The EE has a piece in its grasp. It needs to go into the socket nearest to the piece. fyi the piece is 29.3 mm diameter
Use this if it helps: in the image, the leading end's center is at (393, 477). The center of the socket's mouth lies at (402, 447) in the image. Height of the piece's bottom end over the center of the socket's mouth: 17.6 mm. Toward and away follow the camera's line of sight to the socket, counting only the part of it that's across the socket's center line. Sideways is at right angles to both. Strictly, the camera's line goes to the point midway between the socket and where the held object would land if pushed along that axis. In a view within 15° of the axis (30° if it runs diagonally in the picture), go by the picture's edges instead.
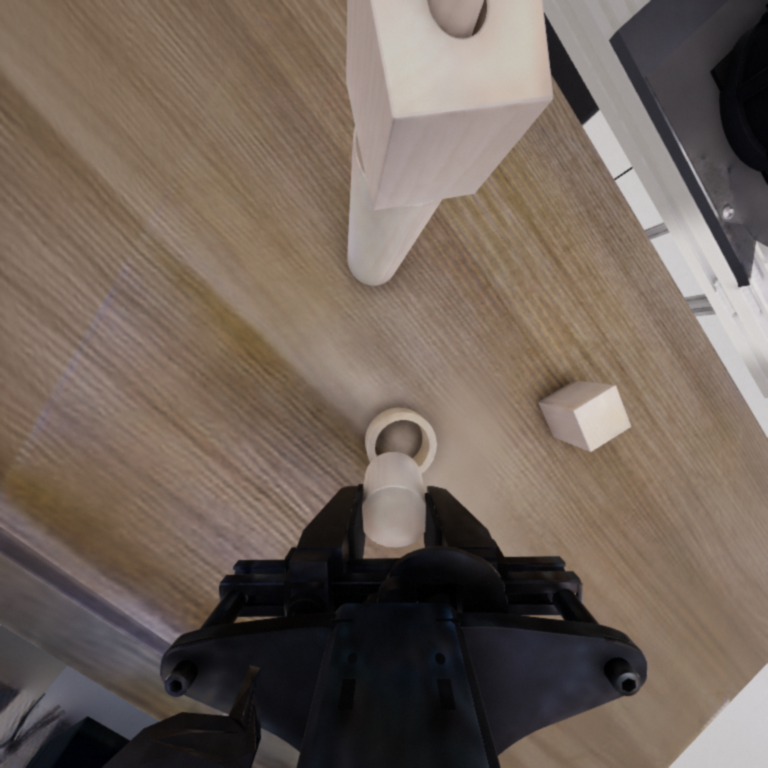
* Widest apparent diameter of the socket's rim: 56 px
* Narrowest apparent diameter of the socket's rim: 53 px
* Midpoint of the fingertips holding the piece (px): (394, 510)
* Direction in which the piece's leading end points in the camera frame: [0.02, -0.20, 0.98]
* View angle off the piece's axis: 31°
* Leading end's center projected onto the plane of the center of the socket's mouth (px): (387, 464)
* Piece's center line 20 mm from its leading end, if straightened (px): (401, 497)
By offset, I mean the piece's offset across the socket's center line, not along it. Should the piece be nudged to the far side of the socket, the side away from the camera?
No
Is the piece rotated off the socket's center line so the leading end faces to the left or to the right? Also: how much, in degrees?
11° right
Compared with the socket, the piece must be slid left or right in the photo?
Right
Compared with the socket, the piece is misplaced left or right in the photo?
Left
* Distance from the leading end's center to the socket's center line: 13.1 mm
